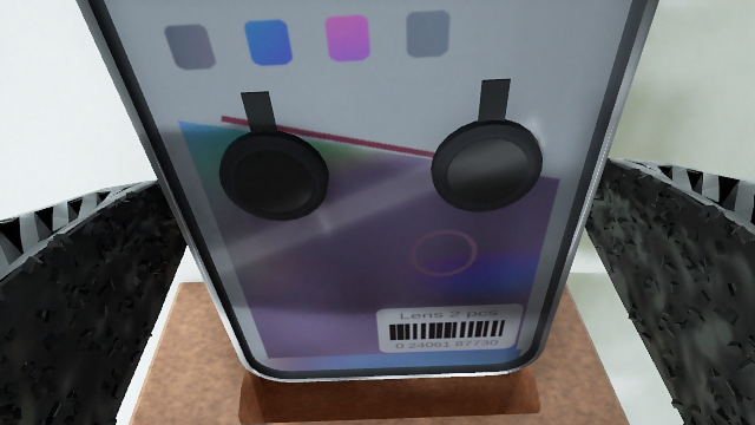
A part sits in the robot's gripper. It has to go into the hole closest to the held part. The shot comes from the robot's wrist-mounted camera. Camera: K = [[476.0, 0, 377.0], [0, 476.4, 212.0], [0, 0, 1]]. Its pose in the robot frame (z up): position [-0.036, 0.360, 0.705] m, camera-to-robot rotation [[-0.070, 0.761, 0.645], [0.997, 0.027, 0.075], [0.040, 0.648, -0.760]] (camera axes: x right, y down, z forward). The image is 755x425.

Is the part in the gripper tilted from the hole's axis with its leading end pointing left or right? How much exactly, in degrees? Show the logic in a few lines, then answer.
Leading end at (391, 361)
50 mm back along its center line: (379, 150)
If it were straight, that would be at (402, 144)
The difference has a component of 22.7 px left
At about 7.84 px/mm, that's 22.7 / 7.84 = 2.9 mm
Its back end leans asin(2.9 / 50) = 3° that way, so its leading end points right
=> Right, 3 degrees

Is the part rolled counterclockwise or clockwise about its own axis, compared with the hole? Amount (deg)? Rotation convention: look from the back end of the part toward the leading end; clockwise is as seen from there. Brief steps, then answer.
Across its leading end, its midline runs from (272, 365) to (511, 357)
Matched to the hole, that would run from (272, 369) to (510, 354)
So it's rolled about 2° clockwise
=> Clockwise, 2 degrees

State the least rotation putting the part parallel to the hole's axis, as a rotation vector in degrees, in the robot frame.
[0, -1, -3]

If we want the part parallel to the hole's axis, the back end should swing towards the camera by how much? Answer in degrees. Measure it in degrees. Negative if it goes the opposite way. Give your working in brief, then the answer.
If it were straight, the part would be seen about 32° from end-on
It's seen about 31° from end-on
Its back end leans 32 - 31 = 1° closer to the camera, so its leading end points farther from the camera
=> -1

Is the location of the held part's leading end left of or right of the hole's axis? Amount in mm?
Right, 0.1 mm

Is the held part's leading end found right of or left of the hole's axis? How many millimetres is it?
Right, 0.1 mm

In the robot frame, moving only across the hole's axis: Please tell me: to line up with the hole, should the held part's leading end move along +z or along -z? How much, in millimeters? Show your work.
Move right ≈ -0.1 mm, along [-0.06, 0.99, 0.10]
Move farther from the camera ≈ -0.2 mm, along [-0.01, 0.10, -0.99]
z: -0.1 × 0.1 + -0.2 × -0.99 = 0.2 mm
=> +z, 0.2 mm

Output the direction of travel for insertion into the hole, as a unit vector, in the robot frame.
[1.00, 0.06, 0.00]

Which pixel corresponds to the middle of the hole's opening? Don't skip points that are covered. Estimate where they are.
(389, 384)

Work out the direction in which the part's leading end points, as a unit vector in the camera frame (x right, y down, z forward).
[0.05, 0.74, 0.67]

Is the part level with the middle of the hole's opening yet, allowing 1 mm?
No

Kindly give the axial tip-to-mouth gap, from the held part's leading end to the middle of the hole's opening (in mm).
8.3 mm

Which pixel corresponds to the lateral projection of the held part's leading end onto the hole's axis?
(390, 362)

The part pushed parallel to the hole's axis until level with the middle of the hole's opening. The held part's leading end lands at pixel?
(390, 384)
